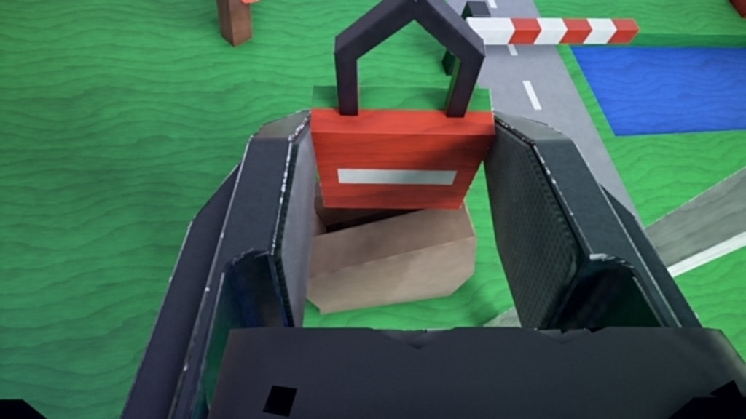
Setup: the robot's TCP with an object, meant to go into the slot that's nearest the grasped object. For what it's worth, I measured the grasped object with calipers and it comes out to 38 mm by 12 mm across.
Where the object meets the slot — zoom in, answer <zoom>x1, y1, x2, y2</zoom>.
<zoom>210, 0, 540, 330</zoom>
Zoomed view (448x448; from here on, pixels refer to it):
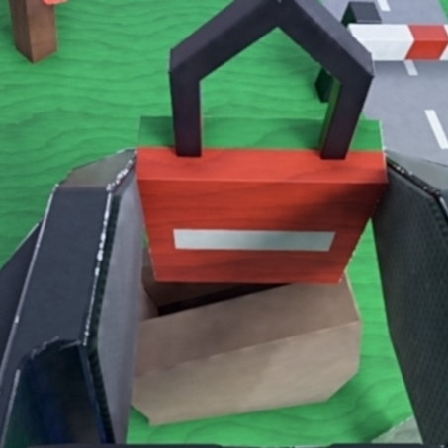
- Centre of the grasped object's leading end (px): (247, 257)
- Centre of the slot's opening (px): (218, 274)
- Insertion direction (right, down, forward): [0.17, 0.41, 0.89]
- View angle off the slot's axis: 28°
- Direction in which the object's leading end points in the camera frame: [-0.02, 0.40, 0.92]
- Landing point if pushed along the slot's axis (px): (253, 276)

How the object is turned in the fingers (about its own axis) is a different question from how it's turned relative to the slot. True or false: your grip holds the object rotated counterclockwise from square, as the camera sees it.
False

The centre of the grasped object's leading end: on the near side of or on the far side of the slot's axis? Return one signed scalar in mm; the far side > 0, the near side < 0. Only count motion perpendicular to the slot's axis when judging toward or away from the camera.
-3

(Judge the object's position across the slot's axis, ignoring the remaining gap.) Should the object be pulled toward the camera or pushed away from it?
pushed

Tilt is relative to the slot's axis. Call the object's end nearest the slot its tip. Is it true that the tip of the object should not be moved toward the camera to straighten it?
No

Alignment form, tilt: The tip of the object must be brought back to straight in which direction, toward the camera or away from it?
The tip must be brought back 4° toward the camera.

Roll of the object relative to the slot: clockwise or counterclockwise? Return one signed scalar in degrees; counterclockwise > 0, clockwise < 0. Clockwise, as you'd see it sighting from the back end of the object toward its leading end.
-12

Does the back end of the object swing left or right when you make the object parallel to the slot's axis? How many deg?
Left, 10°

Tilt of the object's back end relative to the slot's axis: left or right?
Right
